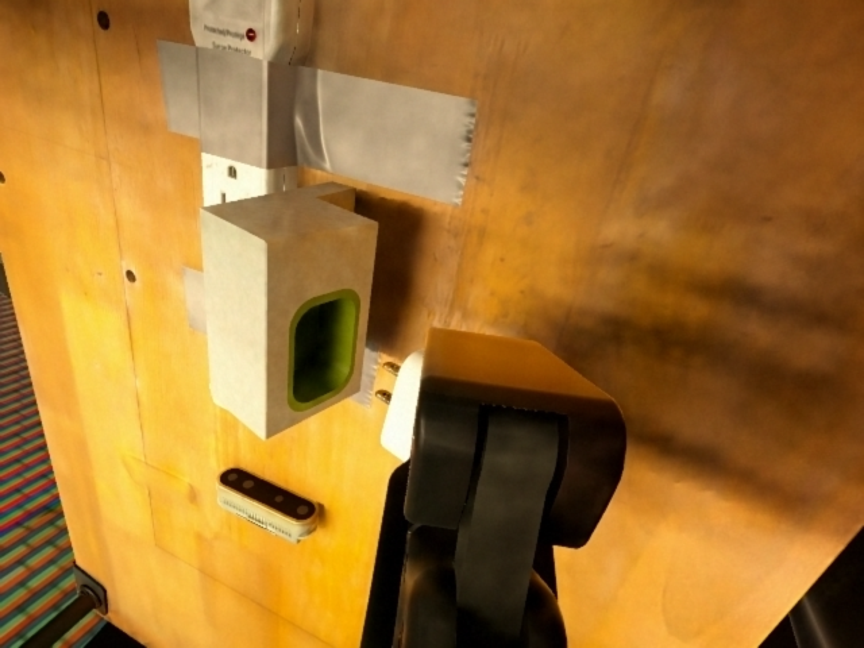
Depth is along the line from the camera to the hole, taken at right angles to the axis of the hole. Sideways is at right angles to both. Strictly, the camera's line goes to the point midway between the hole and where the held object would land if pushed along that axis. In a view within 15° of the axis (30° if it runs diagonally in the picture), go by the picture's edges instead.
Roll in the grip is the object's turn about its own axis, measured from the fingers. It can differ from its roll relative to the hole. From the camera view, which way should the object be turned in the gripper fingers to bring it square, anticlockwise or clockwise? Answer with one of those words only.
anticlockwise
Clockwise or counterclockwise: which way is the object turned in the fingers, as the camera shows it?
clockwise
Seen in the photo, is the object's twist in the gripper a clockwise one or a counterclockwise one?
It's a clockwise twist.
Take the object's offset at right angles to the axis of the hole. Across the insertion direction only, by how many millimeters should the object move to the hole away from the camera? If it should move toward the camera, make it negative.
-4.1 mm
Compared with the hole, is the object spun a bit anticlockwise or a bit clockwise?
clockwise
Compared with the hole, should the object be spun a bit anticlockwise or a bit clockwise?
anticlockwise
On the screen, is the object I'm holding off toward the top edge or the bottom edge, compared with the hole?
top
